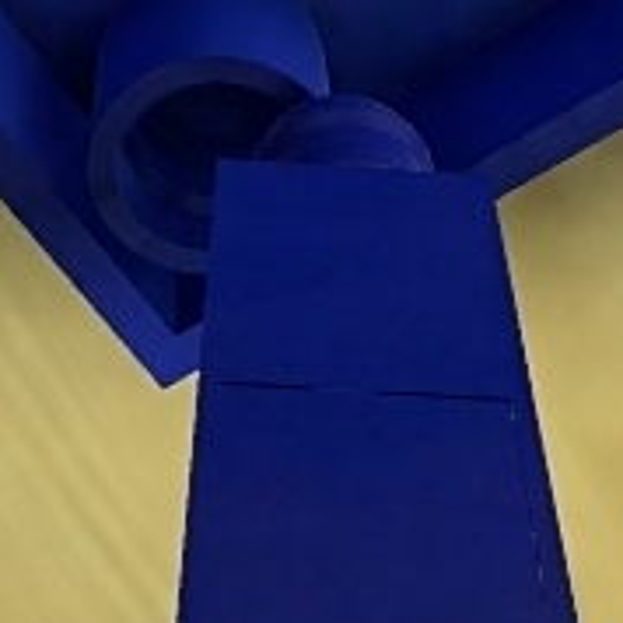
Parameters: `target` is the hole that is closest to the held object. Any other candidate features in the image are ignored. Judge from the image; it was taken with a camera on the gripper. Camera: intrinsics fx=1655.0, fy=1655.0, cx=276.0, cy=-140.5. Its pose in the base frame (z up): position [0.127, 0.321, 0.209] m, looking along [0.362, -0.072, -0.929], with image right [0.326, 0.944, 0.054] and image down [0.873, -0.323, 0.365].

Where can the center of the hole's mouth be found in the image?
(214, 168)
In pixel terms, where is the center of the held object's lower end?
(340, 162)
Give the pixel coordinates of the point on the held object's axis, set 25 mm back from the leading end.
(344, 282)
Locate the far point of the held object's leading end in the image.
(345, 232)
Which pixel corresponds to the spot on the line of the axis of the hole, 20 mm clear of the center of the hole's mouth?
(217, 262)
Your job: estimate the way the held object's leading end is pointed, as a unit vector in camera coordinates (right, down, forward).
[0.01, -0.36, 0.93]
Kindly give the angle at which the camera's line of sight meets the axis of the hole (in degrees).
32.0°
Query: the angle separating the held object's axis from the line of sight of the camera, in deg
31.5°
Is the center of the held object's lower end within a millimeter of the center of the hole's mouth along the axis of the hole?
yes
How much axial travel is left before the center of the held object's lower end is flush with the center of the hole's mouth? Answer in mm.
1 mm
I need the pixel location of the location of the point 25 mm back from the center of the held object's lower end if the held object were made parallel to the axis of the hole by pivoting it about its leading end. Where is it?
(360, 283)
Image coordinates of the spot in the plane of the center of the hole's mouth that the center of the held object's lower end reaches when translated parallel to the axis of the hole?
(339, 159)
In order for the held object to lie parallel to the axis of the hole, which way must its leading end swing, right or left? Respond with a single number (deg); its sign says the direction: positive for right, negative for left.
-3.9
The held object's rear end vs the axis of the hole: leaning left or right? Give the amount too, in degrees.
left, 3.9°
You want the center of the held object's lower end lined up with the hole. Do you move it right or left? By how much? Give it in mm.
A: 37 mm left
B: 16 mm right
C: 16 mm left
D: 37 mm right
C
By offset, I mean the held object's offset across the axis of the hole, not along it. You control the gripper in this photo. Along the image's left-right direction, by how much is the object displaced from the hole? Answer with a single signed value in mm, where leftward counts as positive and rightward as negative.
-16 mm
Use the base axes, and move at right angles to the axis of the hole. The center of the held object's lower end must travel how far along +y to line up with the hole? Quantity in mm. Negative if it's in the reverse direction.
-15
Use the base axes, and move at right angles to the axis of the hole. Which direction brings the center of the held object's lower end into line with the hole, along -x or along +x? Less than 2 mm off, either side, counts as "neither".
-x
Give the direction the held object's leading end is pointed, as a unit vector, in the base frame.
[0.03, 0.06, -1.00]
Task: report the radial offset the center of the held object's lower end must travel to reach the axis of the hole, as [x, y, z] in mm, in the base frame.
[-4.4, -15.0, 0.0]
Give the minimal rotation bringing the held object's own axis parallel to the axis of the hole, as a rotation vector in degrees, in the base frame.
[-4, 2, 0]
